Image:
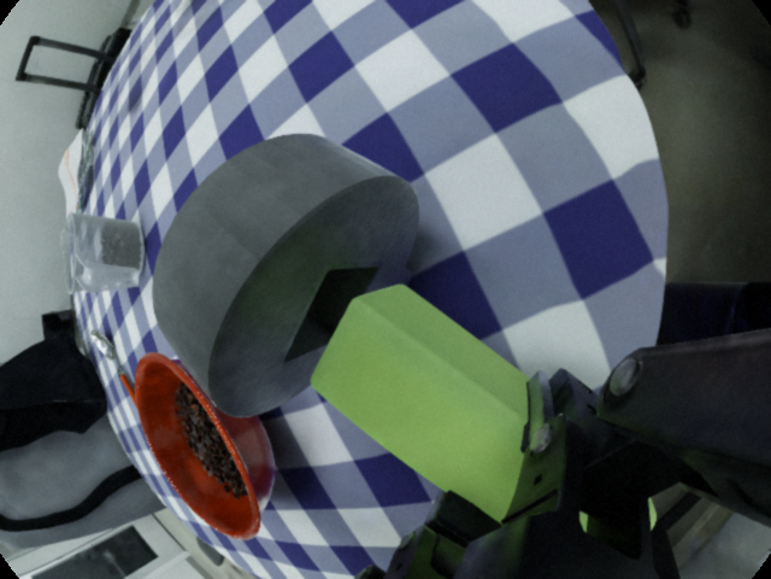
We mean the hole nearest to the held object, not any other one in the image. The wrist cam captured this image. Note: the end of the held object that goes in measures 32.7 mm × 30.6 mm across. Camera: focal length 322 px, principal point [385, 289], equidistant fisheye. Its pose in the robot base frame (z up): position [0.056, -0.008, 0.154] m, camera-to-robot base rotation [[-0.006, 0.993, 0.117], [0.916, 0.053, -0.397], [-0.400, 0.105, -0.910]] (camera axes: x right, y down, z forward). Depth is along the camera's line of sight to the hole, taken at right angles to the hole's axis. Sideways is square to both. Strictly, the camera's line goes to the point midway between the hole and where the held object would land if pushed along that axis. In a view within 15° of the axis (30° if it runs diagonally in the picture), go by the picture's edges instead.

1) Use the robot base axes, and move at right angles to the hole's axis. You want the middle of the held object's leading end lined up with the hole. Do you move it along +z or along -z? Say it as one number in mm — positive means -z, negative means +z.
4.6

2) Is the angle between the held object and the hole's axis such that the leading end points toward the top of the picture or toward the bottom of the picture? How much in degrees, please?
0 degrees

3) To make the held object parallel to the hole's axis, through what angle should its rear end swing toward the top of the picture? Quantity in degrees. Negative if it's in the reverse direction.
0

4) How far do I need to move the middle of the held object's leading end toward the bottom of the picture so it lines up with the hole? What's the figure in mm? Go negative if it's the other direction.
0.4

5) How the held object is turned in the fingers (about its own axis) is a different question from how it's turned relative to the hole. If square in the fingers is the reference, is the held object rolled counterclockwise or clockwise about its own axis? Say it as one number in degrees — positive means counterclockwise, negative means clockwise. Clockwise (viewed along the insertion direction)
1

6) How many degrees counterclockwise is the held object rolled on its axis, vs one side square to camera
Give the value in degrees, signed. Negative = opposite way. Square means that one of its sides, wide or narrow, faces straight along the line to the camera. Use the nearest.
30

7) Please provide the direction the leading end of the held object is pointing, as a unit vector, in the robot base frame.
[-0.53, -0.85, 0.01]

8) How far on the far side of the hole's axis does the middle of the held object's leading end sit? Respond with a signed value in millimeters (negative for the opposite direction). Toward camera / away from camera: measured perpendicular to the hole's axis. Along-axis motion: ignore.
-5.4

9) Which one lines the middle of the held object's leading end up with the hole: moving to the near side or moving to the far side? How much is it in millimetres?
far side, 5.4 mm

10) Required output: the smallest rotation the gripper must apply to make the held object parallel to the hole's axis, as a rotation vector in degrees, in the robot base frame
[1, 0, 0]
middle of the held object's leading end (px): [353, 327]
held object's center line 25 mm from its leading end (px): [420, 379]
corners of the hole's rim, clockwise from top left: [328, 270], [380, 265], [336, 339], [281, 364]
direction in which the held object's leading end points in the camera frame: [-0.78, -0.57, 0.26]
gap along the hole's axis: 10.3 mm
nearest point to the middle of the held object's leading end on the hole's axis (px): [356, 331]
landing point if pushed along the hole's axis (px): [329, 307]
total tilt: 1 degree
